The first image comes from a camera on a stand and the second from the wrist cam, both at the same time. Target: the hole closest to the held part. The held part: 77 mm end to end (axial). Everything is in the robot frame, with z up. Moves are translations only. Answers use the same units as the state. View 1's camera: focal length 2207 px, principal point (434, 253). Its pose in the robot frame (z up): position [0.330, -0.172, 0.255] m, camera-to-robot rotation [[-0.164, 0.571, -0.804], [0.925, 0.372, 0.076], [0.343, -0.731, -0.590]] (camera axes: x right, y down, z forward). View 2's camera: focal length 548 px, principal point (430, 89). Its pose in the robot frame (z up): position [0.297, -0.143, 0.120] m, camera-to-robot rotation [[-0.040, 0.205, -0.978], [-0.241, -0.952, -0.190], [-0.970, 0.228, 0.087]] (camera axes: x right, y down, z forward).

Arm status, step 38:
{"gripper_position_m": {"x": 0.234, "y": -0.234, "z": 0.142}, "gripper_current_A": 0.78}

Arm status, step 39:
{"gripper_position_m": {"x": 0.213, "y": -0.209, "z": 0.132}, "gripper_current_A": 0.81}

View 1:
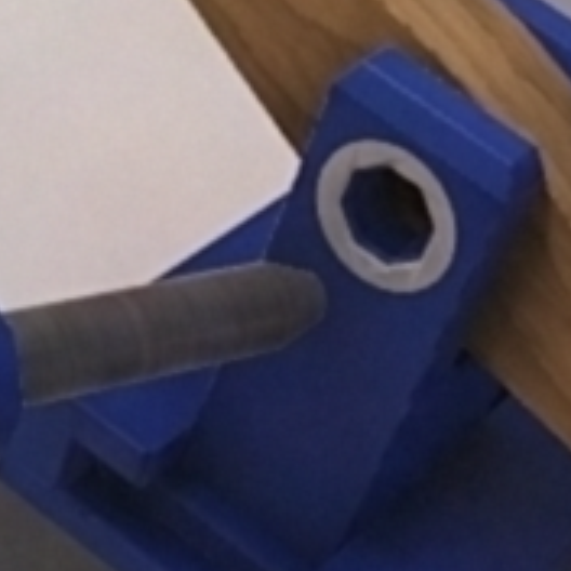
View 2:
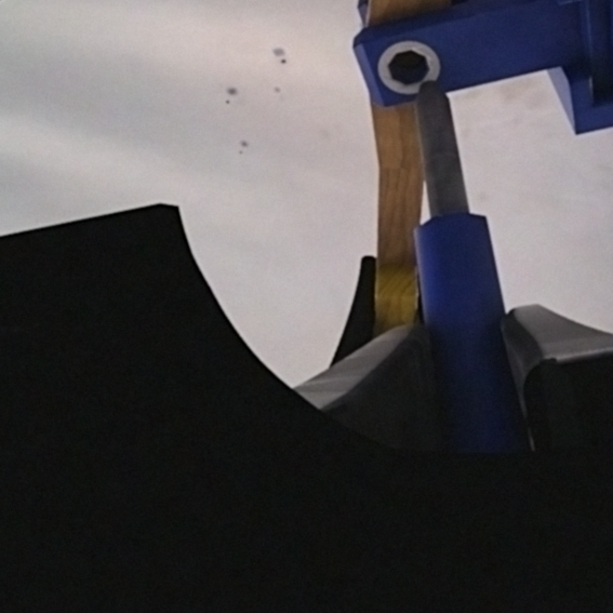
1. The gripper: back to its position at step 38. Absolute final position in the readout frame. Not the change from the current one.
{"x": 0.234, "y": -0.234, "z": 0.142}
